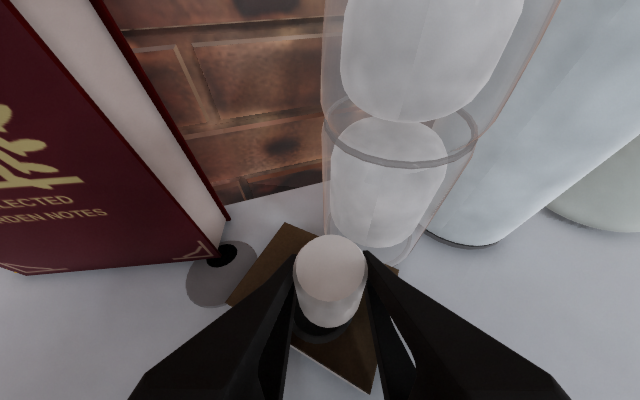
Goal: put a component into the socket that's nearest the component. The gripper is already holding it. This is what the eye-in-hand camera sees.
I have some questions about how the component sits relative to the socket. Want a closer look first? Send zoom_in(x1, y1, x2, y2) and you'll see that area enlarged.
zoom_in(290, 230, 440, 380)
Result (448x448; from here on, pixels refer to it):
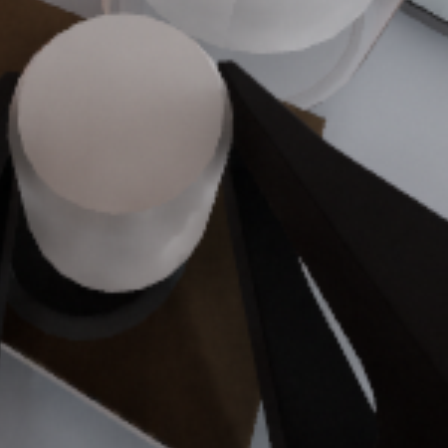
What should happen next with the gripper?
Tilt the component's top 4.1° toward the camera, pivoting on its bottom. Move the component 5.6 mm left and 1.6 mm toward the camera. Then guide it straight in.
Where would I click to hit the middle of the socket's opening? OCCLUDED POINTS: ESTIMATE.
[89, 202]
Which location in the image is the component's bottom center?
[118, 178]
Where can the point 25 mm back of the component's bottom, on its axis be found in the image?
[119, 115]
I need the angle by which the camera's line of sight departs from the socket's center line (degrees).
15.8°
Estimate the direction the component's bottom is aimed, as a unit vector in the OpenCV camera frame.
[0.02, 0.72, 0.69]
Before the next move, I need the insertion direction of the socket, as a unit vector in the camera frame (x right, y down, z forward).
[0.02, 0.67, 0.74]
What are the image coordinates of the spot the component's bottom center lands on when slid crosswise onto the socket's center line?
[88, 187]
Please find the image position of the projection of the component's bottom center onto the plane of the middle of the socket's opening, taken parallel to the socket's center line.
[117, 194]
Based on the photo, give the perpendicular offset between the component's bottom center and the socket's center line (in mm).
5.9 mm
